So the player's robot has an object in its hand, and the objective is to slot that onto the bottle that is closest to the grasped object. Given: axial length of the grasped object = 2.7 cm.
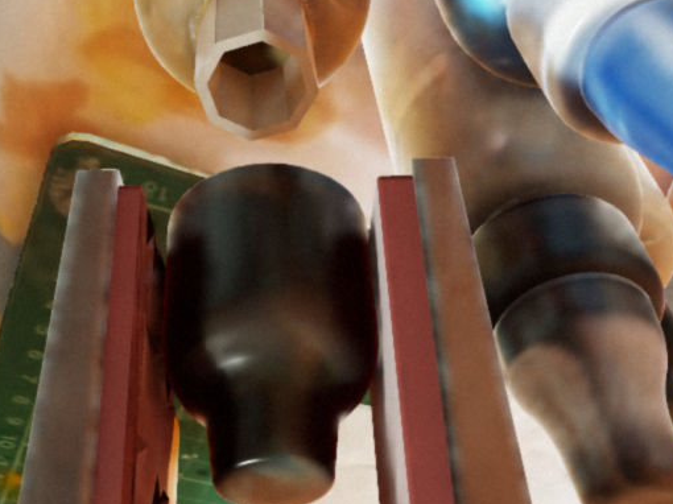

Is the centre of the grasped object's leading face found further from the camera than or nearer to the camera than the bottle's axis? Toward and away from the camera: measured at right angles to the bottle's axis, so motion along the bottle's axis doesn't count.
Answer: further
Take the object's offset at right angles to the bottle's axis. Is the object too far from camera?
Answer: Yes
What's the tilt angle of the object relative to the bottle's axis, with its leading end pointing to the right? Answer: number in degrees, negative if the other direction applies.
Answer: +0.7
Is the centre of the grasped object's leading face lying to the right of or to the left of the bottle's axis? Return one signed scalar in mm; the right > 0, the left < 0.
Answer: 0
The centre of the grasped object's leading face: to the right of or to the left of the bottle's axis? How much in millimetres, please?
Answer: 0 mm
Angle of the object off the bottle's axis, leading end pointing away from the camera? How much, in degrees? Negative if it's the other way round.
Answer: -10.1
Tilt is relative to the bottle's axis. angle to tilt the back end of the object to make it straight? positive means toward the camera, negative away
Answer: +10.1°
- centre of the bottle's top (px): [257, 87]
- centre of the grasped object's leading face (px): [267, 231]
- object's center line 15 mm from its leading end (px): [271, 360]
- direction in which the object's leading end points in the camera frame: [-0.02, -0.78, 0.62]
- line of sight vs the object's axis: 48.4 deg
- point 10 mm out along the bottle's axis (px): [259, 132]
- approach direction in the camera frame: [-0.03, -0.66, 0.75]
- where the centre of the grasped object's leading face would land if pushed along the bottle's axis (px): [260, 96]
